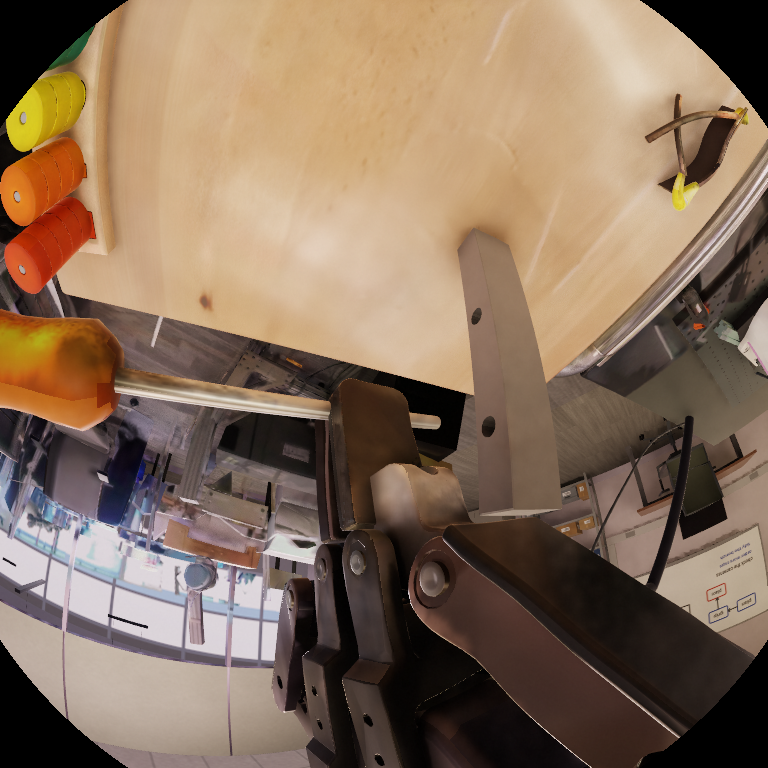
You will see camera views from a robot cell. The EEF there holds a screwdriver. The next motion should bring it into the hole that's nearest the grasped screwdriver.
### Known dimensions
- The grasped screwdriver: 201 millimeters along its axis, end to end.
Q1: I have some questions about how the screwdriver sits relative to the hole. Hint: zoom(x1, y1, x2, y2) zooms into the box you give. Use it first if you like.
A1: zoom(400, 350, 540, 490)
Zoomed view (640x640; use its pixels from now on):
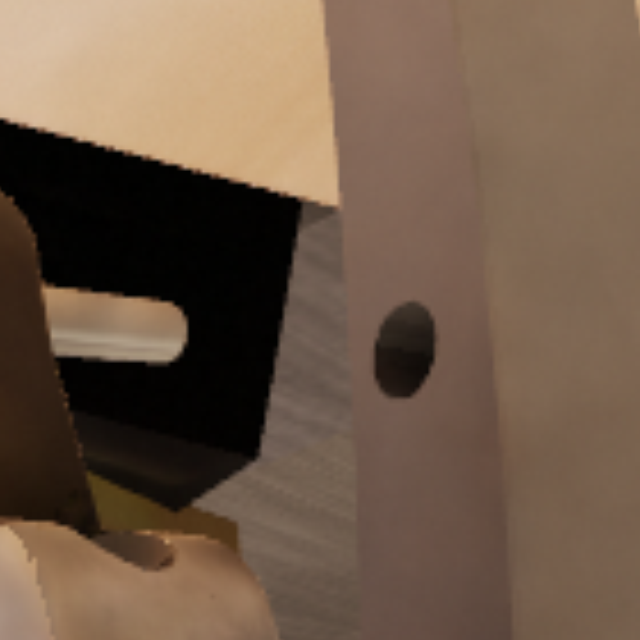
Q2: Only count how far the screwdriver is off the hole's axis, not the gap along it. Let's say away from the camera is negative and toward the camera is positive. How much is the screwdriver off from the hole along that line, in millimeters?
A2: +2 mm
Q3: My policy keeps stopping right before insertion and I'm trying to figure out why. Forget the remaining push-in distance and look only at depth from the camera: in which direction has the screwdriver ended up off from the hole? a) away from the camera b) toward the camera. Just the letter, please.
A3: b
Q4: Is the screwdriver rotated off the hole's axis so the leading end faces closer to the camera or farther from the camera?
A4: farther
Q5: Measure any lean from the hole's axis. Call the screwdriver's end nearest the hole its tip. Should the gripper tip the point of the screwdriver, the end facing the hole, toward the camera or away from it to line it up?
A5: Toward the camera
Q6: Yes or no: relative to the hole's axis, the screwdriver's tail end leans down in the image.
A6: yes
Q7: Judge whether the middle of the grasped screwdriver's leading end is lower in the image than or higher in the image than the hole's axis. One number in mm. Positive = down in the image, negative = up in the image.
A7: +2
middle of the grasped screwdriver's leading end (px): (168, 332)
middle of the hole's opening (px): (403, 350)
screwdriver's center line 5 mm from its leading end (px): (119, 328)
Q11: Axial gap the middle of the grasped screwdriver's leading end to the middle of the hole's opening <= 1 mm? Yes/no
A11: no
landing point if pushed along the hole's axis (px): (411, 378)
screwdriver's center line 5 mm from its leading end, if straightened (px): (107, 321)
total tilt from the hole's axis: 18.7 degrees
